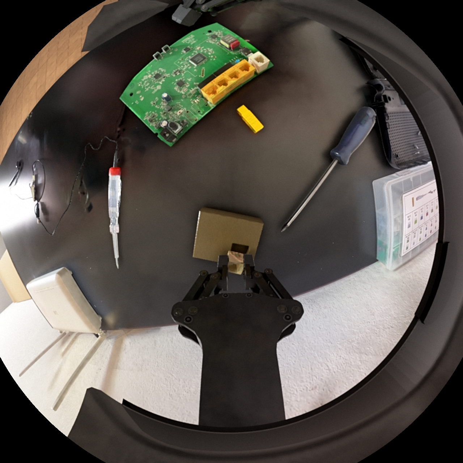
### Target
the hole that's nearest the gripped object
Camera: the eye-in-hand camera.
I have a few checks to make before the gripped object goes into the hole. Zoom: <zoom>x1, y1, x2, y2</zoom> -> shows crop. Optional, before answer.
<zoom>180, 200, 280, 300</zoom>
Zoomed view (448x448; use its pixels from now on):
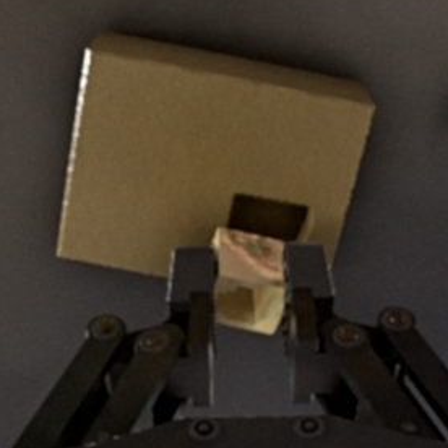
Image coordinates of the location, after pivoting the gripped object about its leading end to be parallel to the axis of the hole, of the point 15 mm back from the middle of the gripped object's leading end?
[246, 290]
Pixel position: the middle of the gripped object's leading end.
[245, 257]
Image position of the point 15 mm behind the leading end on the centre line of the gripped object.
[247, 303]
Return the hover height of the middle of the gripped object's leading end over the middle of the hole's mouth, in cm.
0.4 cm
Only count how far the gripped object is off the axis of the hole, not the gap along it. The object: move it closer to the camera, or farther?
Closer
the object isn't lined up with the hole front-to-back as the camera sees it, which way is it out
back, away from the camera
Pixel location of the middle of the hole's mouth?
[268, 230]
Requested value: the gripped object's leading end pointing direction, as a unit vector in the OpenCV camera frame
[-0.02, -0.52, 0.85]
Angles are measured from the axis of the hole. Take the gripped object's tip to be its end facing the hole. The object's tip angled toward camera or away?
toward
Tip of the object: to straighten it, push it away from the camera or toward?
Away
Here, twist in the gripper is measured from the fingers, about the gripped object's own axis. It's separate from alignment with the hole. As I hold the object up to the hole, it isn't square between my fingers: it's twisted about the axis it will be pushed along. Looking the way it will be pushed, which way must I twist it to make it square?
Counterclockwise
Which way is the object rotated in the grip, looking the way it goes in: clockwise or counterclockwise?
clockwise
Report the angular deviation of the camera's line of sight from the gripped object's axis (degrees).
40°
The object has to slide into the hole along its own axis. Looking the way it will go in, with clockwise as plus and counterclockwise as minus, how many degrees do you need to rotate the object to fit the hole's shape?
-5°
